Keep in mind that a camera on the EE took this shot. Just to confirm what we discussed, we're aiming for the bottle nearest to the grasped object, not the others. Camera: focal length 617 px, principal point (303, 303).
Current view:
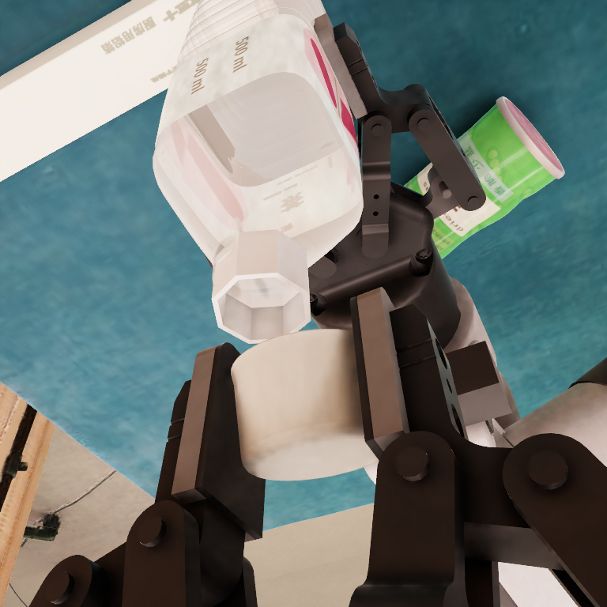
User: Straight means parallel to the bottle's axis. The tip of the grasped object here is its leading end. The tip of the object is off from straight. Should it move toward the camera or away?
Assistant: away
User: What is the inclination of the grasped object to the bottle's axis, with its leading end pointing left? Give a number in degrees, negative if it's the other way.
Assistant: 7.1
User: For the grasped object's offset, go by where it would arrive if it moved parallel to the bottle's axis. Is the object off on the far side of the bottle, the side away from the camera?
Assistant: No
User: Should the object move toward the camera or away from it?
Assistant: away
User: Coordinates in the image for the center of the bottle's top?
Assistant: (262, 310)
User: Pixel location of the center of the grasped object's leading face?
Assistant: (305, 363)
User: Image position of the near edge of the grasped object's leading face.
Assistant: (311, 328)
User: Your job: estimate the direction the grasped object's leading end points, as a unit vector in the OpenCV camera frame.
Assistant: [-0.15, -0.86, 0.49]
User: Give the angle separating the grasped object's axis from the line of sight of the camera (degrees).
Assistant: 66.2
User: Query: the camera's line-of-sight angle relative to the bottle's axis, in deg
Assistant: 44.2
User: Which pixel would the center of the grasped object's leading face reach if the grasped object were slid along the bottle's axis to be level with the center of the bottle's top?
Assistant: (302, 281)
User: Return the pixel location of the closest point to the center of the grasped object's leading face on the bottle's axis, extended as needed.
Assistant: (260, 392)
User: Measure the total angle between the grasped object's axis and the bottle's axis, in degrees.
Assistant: 18.0
